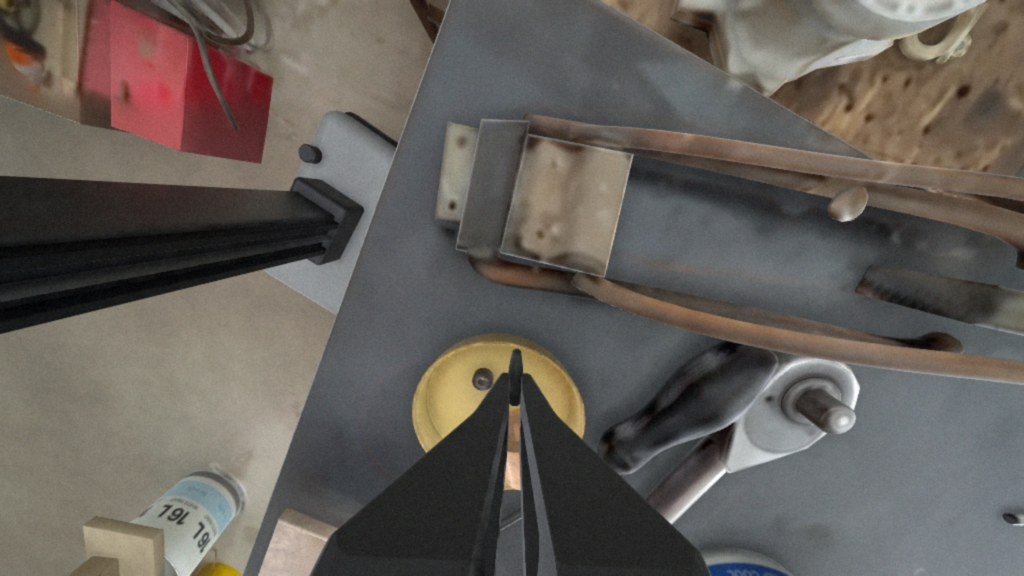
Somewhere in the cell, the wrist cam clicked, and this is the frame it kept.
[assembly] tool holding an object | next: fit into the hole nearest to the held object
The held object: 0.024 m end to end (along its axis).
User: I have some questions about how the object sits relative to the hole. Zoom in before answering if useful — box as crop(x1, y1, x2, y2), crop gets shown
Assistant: crop(440, 300, 630, 490)
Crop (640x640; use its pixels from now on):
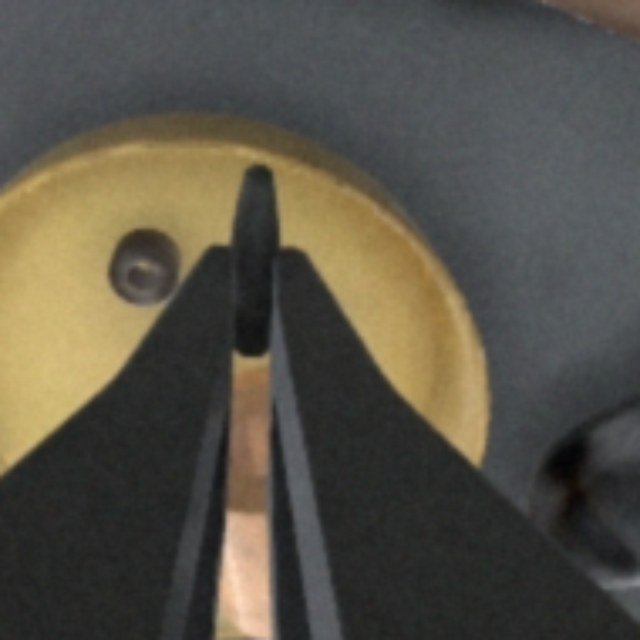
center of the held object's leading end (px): (251, 342)
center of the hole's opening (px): (258, 444)
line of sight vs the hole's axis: 37 deg
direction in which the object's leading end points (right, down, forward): [-0.02, 0.89, 0.46]
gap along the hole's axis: 21.3 mm
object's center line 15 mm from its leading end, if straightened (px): (234, 241)
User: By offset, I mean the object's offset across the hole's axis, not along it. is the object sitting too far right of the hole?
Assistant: yes
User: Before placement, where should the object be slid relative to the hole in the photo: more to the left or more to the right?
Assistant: It should be slid more to the left.
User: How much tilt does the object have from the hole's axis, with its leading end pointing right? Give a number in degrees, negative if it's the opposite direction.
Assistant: -8
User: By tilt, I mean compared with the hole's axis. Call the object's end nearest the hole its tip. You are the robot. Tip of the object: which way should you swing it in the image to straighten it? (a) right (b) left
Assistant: a
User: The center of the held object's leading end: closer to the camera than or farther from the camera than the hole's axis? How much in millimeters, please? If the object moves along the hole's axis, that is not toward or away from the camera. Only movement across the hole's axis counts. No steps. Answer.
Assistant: 3.2 mm closer
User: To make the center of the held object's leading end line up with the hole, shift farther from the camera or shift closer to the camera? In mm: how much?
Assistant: 3.2 mm farther
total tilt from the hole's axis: 8 deg
